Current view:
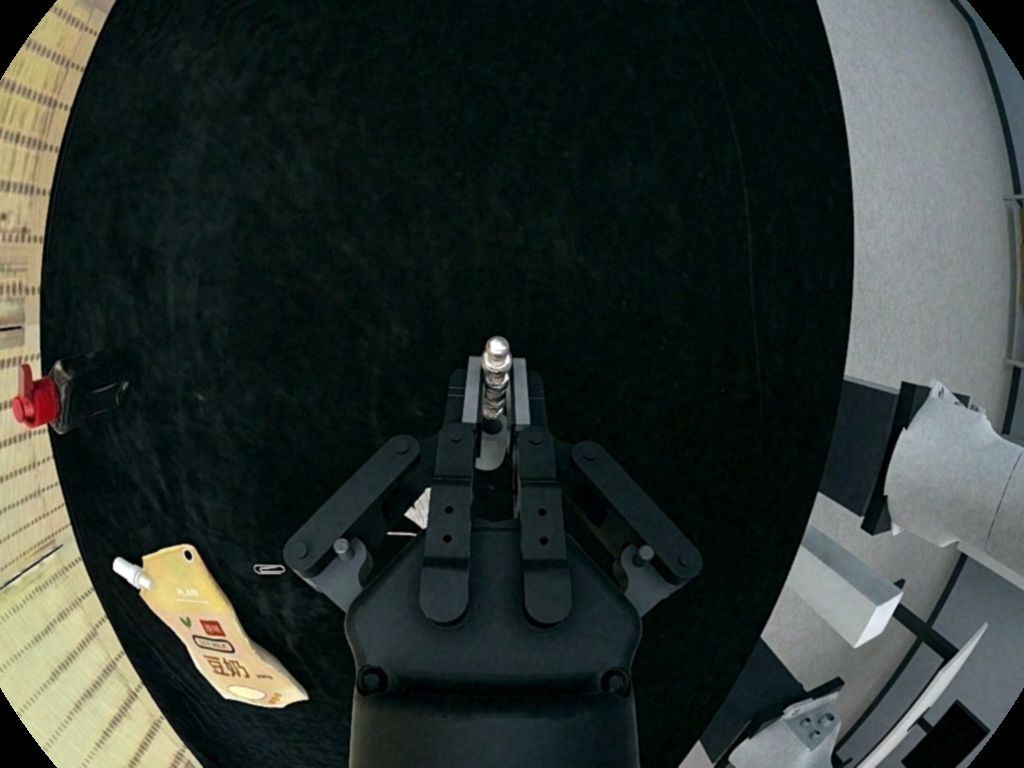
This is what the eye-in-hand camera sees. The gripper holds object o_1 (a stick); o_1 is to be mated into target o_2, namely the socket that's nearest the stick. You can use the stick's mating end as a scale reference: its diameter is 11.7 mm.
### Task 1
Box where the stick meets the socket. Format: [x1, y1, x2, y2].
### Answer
[430, 310, 560, 440]
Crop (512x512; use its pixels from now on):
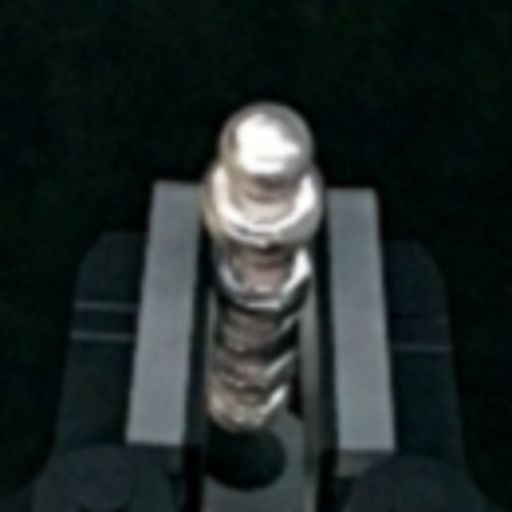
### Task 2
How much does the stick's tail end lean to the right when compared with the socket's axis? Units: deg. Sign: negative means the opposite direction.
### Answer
-2.0
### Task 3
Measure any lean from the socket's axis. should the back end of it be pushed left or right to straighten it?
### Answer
right
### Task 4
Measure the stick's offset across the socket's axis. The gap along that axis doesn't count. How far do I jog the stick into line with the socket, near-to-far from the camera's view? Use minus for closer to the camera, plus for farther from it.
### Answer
-5 mm
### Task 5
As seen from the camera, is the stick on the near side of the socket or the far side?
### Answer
far
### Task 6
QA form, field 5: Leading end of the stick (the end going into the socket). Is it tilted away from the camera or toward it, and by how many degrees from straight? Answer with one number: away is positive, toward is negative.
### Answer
25.0°
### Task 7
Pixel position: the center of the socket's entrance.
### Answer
(241, 454)
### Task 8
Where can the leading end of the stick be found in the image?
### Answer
(247, 395)
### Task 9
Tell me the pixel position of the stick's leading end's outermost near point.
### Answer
(239, 435)
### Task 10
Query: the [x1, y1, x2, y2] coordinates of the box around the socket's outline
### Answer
[196, 419, 286, 490]
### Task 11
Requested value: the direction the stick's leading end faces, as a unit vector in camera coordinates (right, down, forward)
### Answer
[-0.07, 0.35, 0.94]
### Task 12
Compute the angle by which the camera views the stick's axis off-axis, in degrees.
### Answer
16.7
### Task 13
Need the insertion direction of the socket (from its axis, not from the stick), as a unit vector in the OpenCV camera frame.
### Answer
[-0.17, 0.70, 0.70]
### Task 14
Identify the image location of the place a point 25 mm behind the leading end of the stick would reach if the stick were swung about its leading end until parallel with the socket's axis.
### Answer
(274, 264)
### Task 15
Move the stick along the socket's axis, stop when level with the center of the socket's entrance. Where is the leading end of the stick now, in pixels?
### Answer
(241, 424)
